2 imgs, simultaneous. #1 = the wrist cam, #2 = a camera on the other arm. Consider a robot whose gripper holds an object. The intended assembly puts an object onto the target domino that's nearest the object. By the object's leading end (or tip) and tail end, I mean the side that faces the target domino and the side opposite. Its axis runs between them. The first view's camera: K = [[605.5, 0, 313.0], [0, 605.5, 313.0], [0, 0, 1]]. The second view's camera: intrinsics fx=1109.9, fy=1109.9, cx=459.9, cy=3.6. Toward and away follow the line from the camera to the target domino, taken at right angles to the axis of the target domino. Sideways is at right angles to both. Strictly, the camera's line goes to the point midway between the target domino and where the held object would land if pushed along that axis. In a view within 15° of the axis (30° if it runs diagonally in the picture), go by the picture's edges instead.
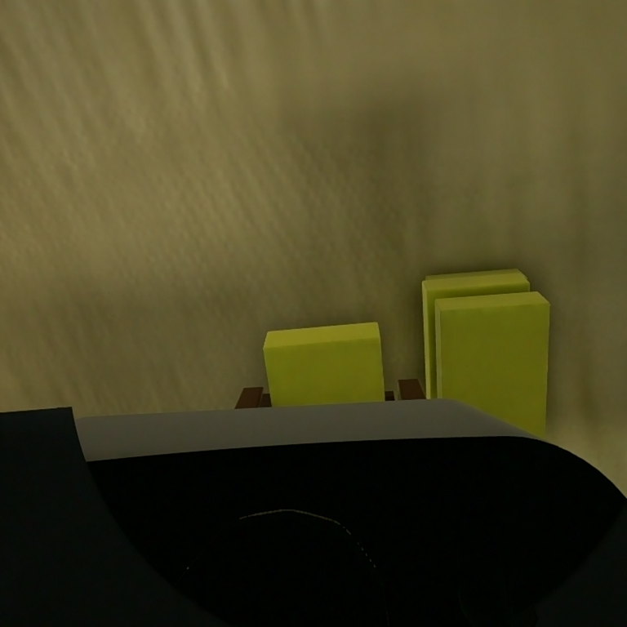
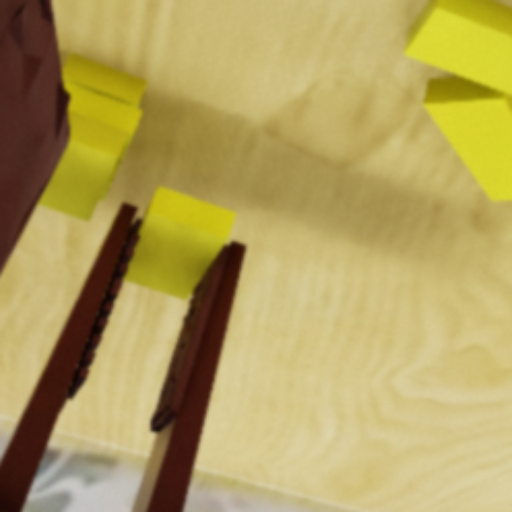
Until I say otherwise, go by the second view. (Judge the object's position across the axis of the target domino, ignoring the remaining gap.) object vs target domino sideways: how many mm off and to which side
32 mm, right
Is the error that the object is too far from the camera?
Yes
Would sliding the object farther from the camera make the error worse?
Yes
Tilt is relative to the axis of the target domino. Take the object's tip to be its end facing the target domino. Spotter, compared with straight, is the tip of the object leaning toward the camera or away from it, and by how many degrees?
Away from the camera, 2°
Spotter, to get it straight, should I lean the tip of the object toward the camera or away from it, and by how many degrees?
Toward the camera, 2°
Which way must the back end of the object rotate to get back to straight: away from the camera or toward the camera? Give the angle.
Away from the camera, 2°
